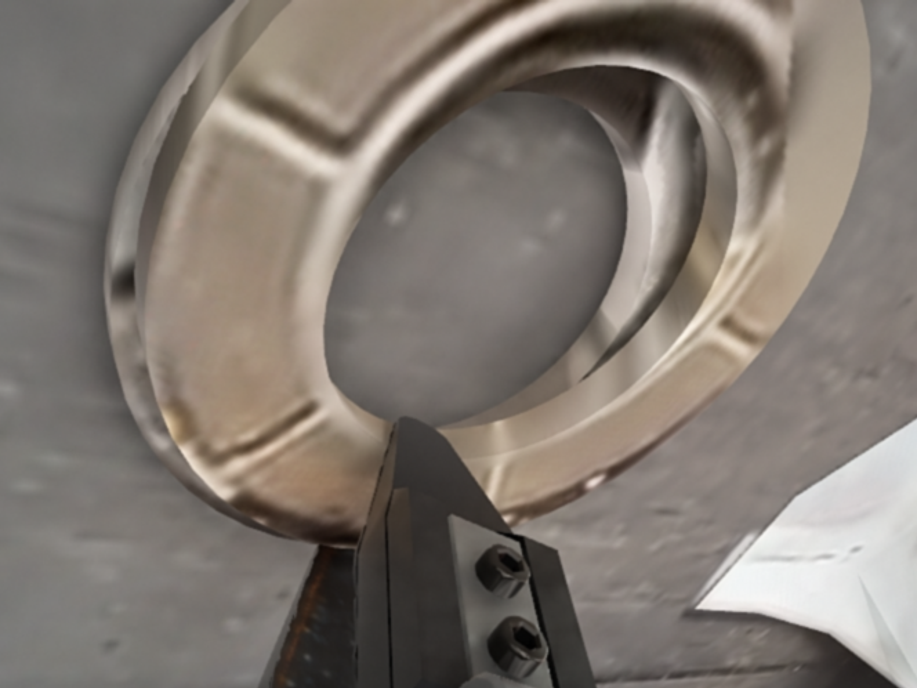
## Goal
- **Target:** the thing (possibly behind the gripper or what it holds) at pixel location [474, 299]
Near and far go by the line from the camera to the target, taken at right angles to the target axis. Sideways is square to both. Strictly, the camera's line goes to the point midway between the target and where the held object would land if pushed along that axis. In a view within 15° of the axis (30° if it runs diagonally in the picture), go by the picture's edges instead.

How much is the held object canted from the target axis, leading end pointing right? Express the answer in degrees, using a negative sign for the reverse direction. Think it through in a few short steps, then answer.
Leading end at (518, 266)
10 mm back along its center line: (552, 307)
If it were straight, that would be at (553, 303)
The difference has a component of 3.0 px left
At about 7.71 px/mm, that's 3.0 / 7.71 = 0.4 mm
Its rear end leans asin(0.4 / 10) = 2° that way, so its leading end points right
Final answer: 2

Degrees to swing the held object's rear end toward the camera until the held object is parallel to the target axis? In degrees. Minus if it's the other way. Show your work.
Leading end at (518, 266)
10 mm back along its center line: (552, 307)
If it were straight, that would be at (553, 303)
The difference has a component of 2.9 px away from the camera
At about 5.3 px/mm, that's 2.9 / 5.3 = 0.5 mm
Its rear end leans asin(0.5 / 10) = 3° that way, so its leading end points toward the camera
Final answer: 3

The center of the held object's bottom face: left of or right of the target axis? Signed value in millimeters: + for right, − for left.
7.7

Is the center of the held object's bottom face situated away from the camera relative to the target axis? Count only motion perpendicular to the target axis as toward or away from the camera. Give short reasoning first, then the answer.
Leading end at (518, 266), target at (474, 299)
Gap along the axis ≈ 5.5 mm
Pushed straight on, it lands at (500, 248)
Its miss has a component of 20.4 px toward the camera
Scale that way ≈ 5.13 px/mm
Offset = 20.4 / 5.13 = 4.0 mm
Final answer: No
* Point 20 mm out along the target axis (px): (538, 376)
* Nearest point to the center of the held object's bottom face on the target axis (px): (490, 318)
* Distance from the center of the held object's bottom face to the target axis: 8.7 mm
